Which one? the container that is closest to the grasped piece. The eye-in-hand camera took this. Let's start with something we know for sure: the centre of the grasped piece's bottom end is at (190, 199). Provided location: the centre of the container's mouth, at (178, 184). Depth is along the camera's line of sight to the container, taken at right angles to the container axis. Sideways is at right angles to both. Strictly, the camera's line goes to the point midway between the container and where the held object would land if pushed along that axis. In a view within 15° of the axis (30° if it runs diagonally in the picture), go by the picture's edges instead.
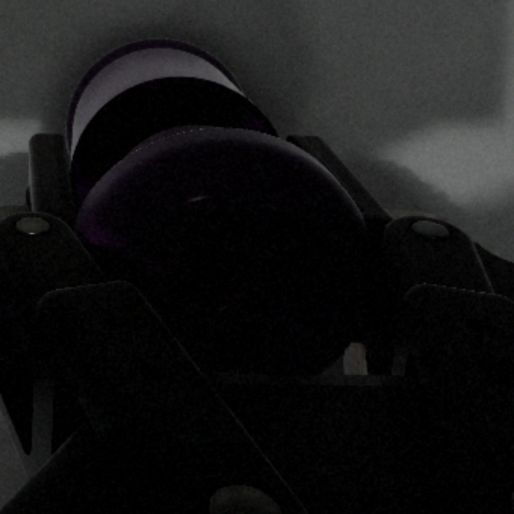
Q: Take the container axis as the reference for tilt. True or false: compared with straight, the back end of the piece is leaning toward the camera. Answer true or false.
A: false
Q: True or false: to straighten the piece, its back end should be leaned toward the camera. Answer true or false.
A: true
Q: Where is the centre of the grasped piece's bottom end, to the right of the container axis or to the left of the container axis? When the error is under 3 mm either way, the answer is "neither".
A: neither
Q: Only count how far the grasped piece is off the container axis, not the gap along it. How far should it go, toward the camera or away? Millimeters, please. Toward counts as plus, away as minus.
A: -1.5 mm
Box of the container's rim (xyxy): [77, 84, 282, 282]
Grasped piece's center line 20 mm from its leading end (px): (213, 265)
